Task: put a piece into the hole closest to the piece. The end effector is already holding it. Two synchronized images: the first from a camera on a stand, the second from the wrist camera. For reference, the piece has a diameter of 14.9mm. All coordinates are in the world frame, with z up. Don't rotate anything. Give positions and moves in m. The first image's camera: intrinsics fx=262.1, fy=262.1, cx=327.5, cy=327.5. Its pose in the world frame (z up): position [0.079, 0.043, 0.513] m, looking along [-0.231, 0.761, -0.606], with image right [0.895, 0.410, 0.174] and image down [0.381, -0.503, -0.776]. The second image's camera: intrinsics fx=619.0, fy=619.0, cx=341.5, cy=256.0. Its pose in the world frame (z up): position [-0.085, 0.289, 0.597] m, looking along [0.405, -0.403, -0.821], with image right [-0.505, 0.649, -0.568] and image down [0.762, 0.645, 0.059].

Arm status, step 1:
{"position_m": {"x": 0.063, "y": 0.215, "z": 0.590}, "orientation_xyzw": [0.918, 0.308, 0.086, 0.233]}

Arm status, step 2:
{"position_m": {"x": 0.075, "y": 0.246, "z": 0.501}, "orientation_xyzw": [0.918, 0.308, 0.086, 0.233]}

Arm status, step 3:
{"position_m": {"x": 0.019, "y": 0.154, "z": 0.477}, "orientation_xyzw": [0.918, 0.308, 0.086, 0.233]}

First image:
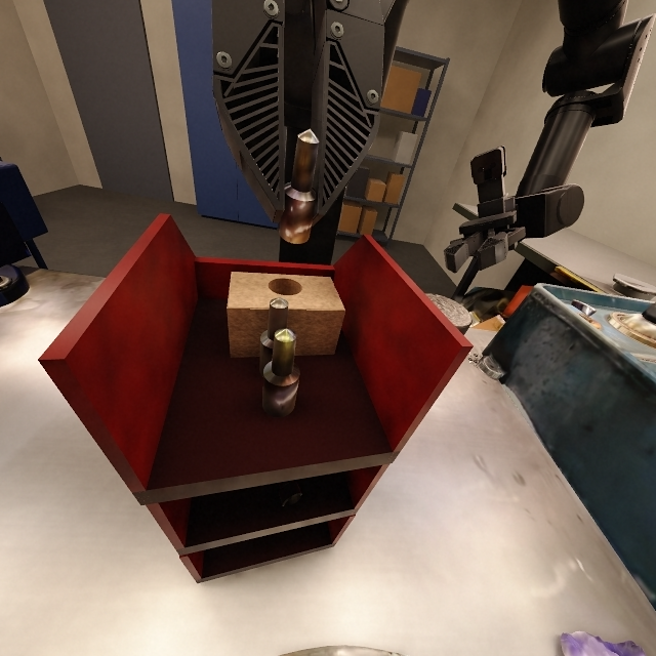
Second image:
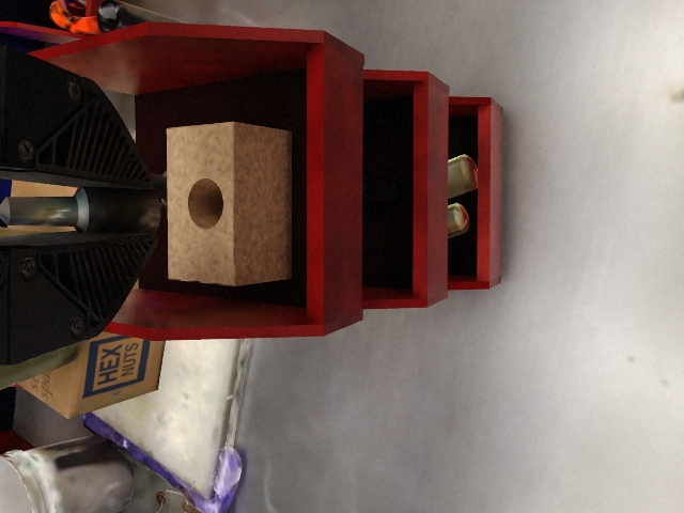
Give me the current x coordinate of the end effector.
0.019

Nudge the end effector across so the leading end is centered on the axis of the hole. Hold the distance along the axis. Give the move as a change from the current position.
{"x": 0.000, "y": -0.005, "z": 0.000}

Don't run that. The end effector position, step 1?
{"x": 0.063, "y": 0.215, "z": 0.590}

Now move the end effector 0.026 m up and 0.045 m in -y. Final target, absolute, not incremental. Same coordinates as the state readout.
{"x": 0.019, "y": 0.109, "z": 0.503}
